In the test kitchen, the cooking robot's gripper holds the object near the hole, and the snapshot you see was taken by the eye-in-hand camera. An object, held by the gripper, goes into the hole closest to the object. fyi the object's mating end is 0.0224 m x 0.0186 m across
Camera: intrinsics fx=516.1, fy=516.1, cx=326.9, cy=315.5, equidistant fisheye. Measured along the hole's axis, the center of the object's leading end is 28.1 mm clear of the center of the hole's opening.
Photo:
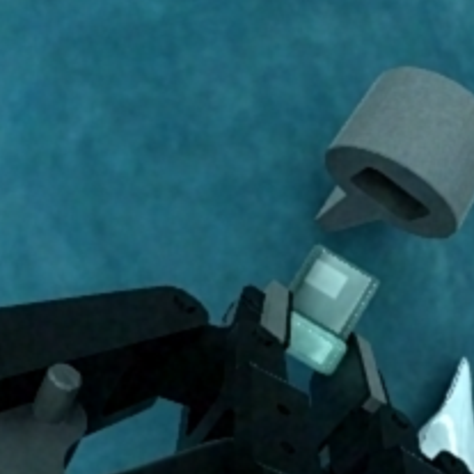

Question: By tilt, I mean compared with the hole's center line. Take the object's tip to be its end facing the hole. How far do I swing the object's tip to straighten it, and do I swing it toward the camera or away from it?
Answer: 5°, away from the camera
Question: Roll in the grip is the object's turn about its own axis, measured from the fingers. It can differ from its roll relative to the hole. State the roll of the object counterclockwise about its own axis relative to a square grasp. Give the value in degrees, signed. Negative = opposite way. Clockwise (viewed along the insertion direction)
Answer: 16
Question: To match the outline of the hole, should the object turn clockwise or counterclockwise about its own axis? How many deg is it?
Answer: clockwise, 15°
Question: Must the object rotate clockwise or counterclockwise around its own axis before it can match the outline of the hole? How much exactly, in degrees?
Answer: clockwise, 15°
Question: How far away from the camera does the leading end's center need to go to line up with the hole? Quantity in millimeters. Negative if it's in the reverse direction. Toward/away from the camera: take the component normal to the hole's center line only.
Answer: 2.6
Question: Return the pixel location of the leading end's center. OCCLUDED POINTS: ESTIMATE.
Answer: [347, 265]
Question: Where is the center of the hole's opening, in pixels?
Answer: [389, 195]
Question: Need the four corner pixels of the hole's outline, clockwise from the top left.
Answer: [347, 179], [370, 164], [434, 213], [405, 222]
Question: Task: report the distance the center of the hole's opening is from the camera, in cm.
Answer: 17.0 cm
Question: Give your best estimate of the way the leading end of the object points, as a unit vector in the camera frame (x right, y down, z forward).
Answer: [0.51, -0.86, 0.05]
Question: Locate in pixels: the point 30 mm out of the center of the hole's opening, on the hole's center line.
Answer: [342, 271]
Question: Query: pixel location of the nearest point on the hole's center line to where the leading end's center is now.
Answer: [345, 266]
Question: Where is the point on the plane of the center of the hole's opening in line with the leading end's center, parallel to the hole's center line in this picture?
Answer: [391, 193]
